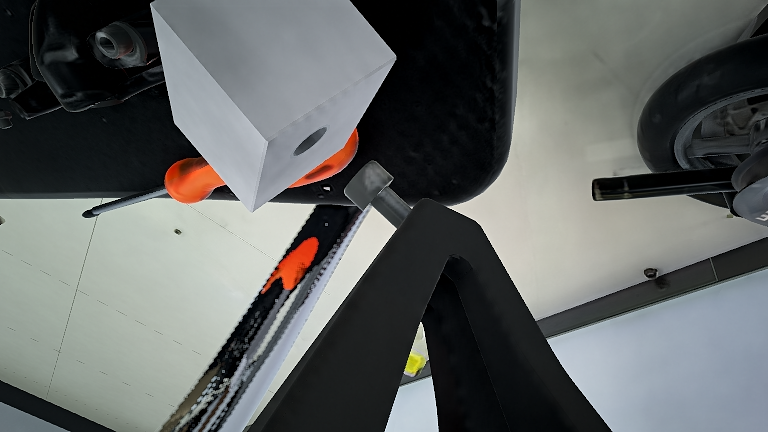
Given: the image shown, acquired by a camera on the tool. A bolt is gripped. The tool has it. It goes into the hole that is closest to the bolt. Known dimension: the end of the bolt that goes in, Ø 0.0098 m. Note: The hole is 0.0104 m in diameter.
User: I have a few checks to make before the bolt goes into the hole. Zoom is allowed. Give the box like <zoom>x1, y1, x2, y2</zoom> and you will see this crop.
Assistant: <zoom>250, 60, 460, 270</zoom>
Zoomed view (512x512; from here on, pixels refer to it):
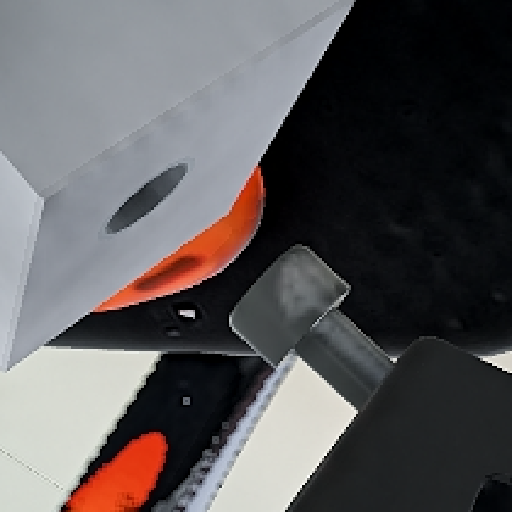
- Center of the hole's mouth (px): (146, 199)
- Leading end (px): (263, 282)
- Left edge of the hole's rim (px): (106, 233)
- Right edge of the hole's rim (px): (187, 164)
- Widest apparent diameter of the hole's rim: 105 px
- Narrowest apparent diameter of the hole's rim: 24 px
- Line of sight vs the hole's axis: 77°
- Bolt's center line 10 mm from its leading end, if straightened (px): (336, 369)
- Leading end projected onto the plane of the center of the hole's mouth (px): (156, 155)
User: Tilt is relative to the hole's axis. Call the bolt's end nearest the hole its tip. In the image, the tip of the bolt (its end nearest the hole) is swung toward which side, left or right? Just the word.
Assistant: left
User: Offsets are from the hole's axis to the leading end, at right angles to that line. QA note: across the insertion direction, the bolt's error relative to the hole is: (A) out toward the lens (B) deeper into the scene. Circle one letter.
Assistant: A
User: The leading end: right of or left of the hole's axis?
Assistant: Right
